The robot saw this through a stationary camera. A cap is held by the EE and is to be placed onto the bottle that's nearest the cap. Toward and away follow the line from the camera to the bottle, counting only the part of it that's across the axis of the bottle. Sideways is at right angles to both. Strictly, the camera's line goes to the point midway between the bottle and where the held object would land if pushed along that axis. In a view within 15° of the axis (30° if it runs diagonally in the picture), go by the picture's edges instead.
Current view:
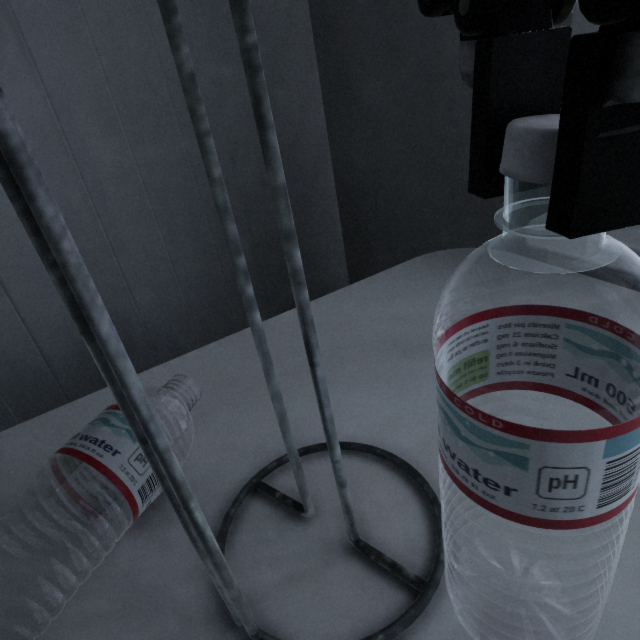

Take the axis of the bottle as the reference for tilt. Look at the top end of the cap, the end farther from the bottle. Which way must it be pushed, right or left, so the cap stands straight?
Left

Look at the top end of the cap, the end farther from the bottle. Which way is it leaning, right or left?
Right

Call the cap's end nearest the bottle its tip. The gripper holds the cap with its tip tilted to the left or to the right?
The tip is tilted to the left.
